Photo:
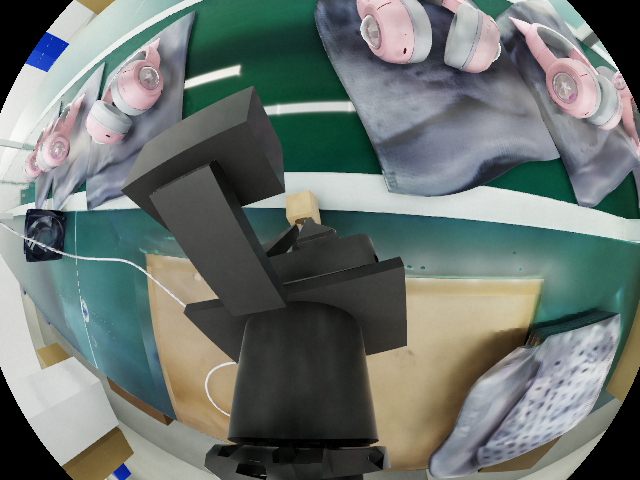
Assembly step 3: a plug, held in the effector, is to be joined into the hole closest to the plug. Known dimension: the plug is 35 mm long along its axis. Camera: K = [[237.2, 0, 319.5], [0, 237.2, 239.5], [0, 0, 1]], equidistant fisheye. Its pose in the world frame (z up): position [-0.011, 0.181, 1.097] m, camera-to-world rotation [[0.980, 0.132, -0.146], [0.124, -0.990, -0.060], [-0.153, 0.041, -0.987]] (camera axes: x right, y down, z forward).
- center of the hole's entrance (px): (302, 220)
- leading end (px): (305, 221)
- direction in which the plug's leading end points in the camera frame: [-0.11, -0.76, 0.64]
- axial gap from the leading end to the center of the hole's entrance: 4 mm
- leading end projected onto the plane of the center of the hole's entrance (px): (305, 217)

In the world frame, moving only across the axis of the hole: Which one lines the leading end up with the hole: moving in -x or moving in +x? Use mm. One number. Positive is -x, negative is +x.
3

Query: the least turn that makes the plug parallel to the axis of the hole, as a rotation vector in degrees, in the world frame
[6, 2, -1]

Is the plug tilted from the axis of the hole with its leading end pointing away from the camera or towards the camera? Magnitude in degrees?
away, 7°

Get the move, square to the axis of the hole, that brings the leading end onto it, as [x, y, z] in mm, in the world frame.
[-2.7, -2.7, -2.3]

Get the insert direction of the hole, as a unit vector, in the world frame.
[-0.30, 0.77, -0.56]

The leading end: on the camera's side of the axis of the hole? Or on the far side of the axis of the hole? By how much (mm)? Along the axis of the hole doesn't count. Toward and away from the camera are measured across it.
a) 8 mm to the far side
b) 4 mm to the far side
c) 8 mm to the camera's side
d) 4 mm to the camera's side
d

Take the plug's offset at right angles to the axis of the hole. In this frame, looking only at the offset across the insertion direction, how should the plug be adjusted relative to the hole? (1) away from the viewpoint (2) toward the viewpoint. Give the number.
1
